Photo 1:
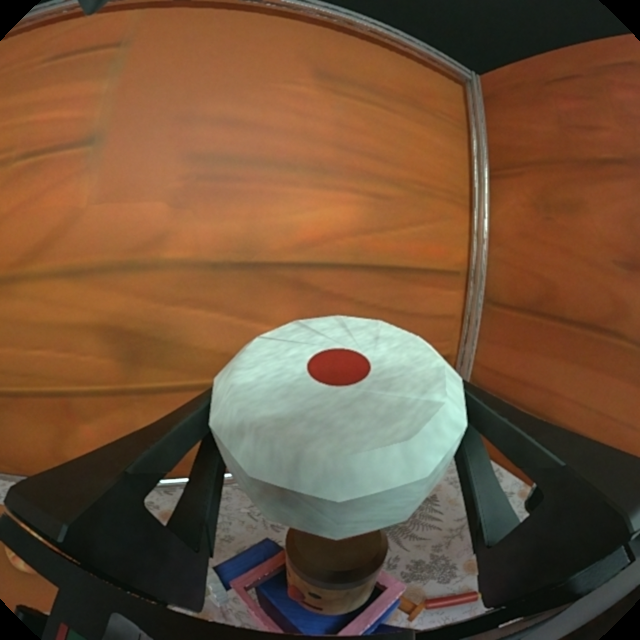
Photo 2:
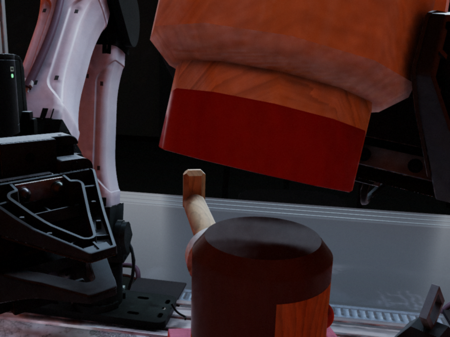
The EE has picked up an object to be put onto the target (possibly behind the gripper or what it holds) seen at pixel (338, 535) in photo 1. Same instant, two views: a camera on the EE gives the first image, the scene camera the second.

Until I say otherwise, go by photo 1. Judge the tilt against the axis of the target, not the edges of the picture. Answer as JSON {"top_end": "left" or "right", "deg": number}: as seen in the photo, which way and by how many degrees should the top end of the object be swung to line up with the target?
{"top_end": "right", "deg": 2}
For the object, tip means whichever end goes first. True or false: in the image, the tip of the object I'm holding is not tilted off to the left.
True
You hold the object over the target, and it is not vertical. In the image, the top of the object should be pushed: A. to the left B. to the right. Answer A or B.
B
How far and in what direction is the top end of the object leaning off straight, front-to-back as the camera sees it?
16° toward the camera
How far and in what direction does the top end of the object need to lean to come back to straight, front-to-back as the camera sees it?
16° away from the camera
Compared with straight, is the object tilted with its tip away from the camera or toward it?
It's tilted with its tip away from the camera.
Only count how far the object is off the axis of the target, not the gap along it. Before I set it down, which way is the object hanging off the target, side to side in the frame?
Left
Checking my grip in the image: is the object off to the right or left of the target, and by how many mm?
Left, 4 mm
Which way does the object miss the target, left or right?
left
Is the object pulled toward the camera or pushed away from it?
pushed
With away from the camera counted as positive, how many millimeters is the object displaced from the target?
12 mm
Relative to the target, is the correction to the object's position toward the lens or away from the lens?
Toward the lens
